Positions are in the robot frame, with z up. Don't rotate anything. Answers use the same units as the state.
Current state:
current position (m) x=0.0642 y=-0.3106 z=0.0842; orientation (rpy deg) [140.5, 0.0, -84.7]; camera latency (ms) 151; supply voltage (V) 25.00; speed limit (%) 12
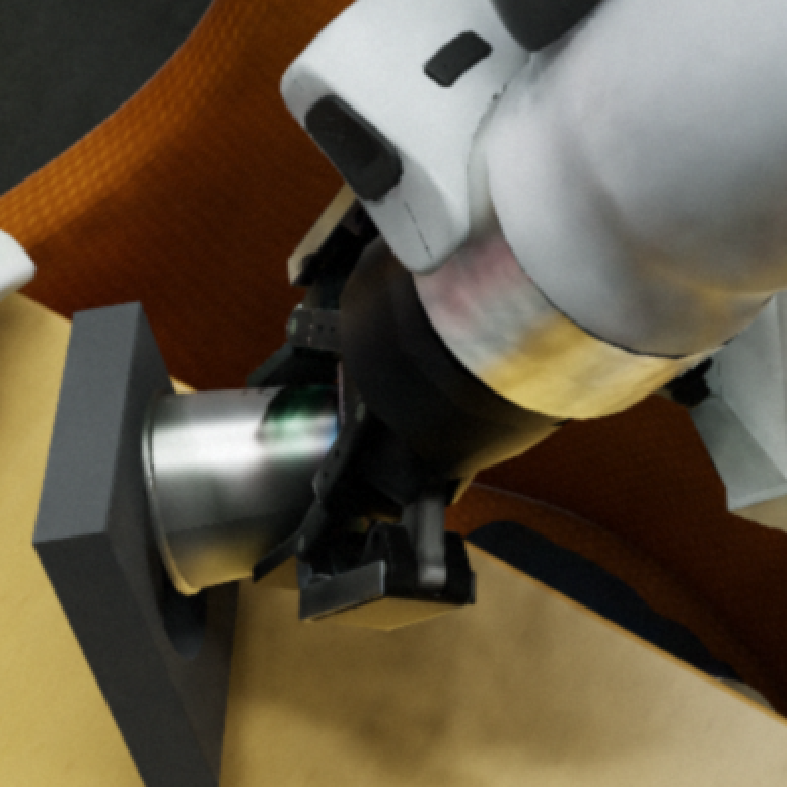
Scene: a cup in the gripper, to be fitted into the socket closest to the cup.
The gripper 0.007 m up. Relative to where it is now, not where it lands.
x=0.0000 y=0.0000 z=0.0070

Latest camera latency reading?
151 ms
